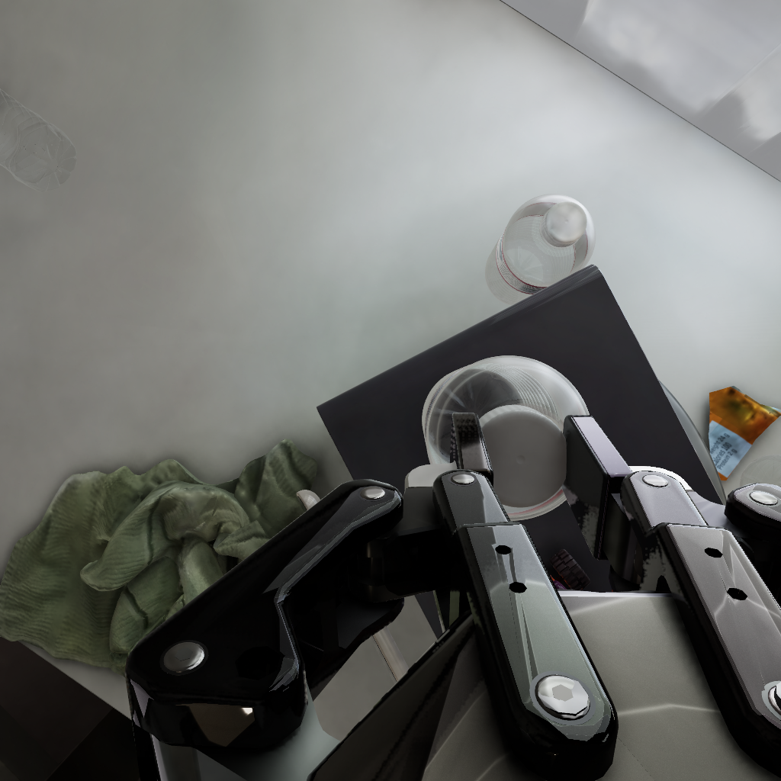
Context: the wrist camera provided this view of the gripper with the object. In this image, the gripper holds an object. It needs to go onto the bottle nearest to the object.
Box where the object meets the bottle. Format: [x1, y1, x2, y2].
[390, 330, 630, 570]
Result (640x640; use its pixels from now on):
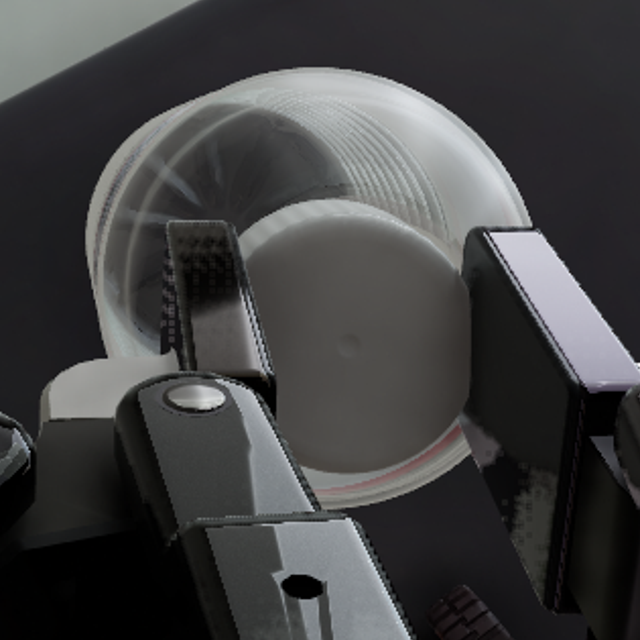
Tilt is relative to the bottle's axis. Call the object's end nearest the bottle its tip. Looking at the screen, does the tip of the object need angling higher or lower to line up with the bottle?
Lower
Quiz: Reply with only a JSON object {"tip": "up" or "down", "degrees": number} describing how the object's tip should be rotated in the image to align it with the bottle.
{"tip": "down", "degrees": 2}
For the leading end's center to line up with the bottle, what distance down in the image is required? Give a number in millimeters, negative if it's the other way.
1
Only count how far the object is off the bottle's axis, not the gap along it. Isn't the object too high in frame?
Yes
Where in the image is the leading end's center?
(328, 325)
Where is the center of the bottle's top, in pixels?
(360, 311)
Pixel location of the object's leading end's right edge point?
(456, 326)
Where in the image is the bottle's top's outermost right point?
(476, 311)
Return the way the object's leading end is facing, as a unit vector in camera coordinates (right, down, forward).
[0.05, -0.06, 1.00]
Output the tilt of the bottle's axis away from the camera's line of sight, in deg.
12
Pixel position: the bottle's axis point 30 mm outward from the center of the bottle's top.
(411, 342)
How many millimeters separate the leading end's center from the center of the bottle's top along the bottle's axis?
Unclear from nearly end-on: roughly 14 to 35 mm. A look from the side would help.
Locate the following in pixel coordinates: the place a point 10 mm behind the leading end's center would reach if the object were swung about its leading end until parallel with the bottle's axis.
(344, 337)
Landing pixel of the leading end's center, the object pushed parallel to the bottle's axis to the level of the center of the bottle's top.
(295, 300)
